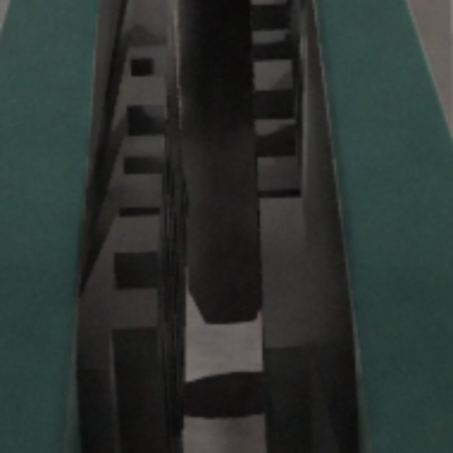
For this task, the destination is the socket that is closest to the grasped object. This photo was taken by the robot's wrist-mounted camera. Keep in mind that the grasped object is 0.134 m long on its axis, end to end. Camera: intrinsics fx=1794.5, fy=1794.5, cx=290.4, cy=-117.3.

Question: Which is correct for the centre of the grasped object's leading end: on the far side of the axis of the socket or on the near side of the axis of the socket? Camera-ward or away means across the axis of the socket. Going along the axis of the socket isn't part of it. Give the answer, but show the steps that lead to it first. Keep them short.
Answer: Leading end at [230, 321], socket at [236, 394]
Gap along the axis ≈ 2.4 mm
Pushed straight in, it lands at [231, 350]
Its miss has a component of 44.5 px to the far side
Scale that way ≈ 7.05 px/mm
Offset = 44.5 / 7.05 = 6.3 mm
Final answer: Far side
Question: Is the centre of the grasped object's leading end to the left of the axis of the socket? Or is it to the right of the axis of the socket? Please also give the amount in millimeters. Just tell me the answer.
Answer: 0.2 mm left
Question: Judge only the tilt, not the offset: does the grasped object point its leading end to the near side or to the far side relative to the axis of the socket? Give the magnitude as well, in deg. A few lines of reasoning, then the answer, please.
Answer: Leading end at [230, 321]
20 mm back along its center line: [218, 67]
If it were straight, that would be at [217, 65]
The difference has a component of 1.8 px to the near side
At about 4.86 px/mm, that's 1.8 / 4.86 = 0.4 mm
Its back end leans asin(0.4 / 20) = 1° that way, so its leading end points to the far side
Final answer: 1 degree to the far side
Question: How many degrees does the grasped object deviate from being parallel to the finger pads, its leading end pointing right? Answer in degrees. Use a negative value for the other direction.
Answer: 0
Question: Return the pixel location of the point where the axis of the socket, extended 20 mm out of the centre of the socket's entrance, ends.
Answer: [223, 129]
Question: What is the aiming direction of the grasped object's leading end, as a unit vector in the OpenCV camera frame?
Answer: [0.03, 0.96, 0.27]
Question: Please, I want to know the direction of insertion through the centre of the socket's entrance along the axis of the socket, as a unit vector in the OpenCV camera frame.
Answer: [0.04, 0.97, 0.25]
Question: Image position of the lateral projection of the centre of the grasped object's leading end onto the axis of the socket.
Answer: [235, 364]
